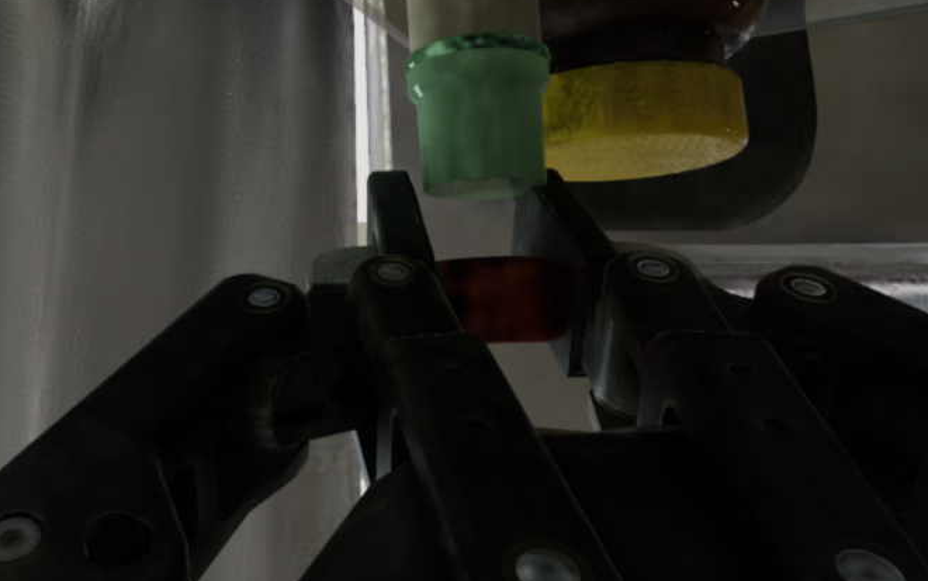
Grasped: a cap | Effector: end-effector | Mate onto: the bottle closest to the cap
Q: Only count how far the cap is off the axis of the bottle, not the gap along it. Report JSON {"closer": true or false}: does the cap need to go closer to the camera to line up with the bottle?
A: {"closer": false}

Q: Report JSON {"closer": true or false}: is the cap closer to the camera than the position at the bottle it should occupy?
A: {"closer": true}
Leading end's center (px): (476, 264)
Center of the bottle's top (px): (484, 189)
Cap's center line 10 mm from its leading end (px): (481, 323)
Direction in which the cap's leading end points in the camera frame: [-0.03, -0.97, 0.23]
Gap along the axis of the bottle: 14 mm
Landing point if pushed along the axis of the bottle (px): (471, 185)
